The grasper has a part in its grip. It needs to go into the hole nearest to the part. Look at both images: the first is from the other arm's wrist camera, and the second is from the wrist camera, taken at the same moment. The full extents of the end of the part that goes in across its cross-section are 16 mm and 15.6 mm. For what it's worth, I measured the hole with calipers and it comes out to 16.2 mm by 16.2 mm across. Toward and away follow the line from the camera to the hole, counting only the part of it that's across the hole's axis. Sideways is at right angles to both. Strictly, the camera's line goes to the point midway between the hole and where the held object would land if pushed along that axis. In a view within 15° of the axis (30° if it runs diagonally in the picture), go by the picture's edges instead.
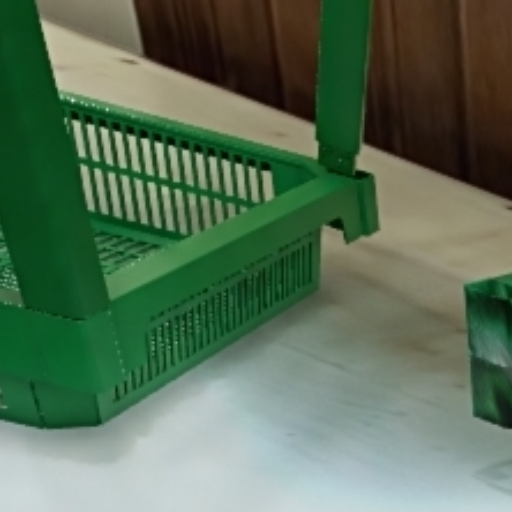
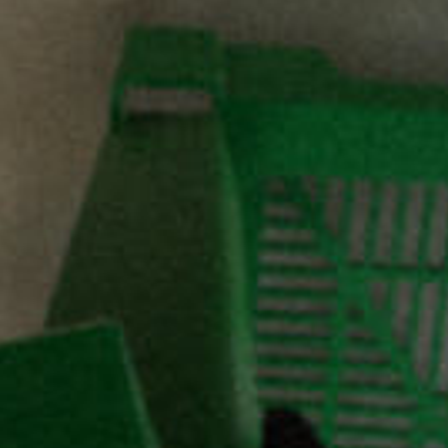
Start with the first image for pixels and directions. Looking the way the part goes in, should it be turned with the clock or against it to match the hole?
With it
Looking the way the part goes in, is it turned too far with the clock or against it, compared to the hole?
Against it
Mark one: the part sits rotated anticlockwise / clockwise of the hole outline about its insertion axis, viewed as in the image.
anticlockwise
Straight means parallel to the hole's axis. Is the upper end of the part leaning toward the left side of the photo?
No
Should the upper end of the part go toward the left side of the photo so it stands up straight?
Yes
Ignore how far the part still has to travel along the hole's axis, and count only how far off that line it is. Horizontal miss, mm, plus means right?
-5 mm
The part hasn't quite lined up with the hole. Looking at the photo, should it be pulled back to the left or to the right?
It should be pulled back to the right.
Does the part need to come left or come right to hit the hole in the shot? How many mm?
Right, 5 mm
